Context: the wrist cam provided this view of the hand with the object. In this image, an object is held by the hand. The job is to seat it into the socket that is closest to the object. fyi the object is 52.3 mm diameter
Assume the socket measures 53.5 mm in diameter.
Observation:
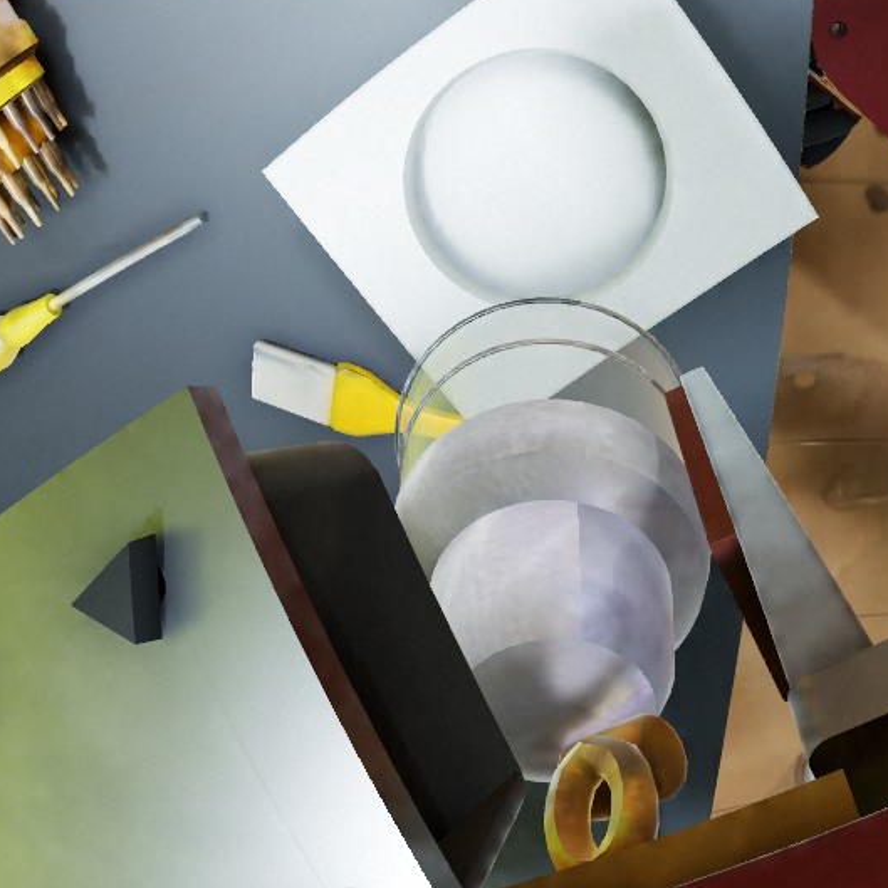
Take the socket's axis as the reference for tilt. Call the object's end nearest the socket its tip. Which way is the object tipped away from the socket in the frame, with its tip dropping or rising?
rising

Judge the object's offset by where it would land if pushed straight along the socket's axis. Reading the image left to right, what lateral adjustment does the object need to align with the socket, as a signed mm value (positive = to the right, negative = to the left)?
-1.0 mm

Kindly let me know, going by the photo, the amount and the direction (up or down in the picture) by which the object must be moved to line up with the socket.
Up, 41.4 mm

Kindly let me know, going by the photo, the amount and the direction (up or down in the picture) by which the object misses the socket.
Down, 41.4 mm

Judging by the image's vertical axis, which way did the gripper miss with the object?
Down
